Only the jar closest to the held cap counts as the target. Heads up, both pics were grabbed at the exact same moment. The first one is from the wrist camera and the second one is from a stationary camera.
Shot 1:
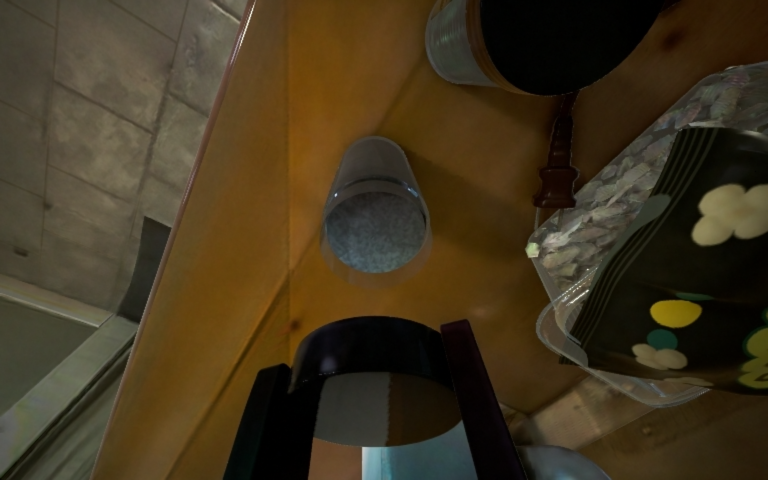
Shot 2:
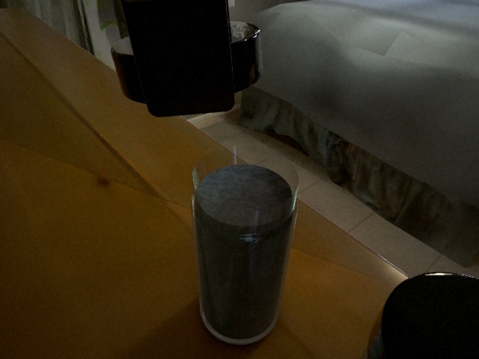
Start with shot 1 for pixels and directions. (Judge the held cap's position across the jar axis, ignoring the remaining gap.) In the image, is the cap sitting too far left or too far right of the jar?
Left
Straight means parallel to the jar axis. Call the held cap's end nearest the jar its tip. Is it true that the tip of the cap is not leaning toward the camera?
No
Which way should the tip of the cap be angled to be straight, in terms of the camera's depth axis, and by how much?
Away from the camera, 7.6°
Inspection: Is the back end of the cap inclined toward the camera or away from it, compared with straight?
The back end is inclined 7.6° away from the camera.
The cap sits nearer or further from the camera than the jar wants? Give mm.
Further, 18.9 mm.
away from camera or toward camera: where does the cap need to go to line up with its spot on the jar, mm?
toward camera, 18.9 mm
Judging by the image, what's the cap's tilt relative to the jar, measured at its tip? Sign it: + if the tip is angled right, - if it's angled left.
1.7°
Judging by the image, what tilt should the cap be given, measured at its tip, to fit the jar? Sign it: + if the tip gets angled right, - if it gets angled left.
-1.7°
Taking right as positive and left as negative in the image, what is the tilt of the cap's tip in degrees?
1.7°
